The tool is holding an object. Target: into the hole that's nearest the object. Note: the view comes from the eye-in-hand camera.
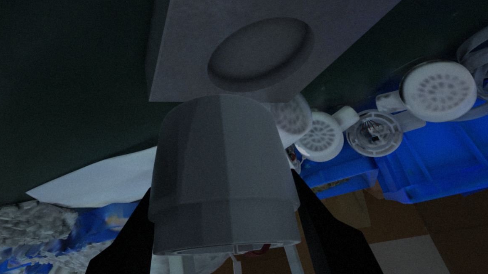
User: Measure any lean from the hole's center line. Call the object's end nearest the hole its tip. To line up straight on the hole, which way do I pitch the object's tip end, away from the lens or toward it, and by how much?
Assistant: Toward the lens, 7.7°
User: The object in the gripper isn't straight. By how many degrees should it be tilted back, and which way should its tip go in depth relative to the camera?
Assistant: 7.7°, tip toward the camera
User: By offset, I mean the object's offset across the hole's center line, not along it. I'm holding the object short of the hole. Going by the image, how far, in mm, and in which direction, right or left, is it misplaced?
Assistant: 30.8 mm, left
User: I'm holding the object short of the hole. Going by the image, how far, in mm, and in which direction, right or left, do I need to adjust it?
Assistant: 30.8 mm, right
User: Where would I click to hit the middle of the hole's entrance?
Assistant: (260, 61)
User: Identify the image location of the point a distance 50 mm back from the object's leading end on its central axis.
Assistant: (226, 233)
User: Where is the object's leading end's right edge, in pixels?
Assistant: (269, 113)
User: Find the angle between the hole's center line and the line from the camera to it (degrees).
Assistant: 54.9 degrees
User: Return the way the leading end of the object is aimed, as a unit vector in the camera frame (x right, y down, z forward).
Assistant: [-0.07, -0.85, 0.51]
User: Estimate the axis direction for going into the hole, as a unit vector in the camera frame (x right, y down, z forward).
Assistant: [-0.21, -0.89, 0.41]
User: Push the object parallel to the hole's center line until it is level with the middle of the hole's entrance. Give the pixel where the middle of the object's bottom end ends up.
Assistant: (205, 72)
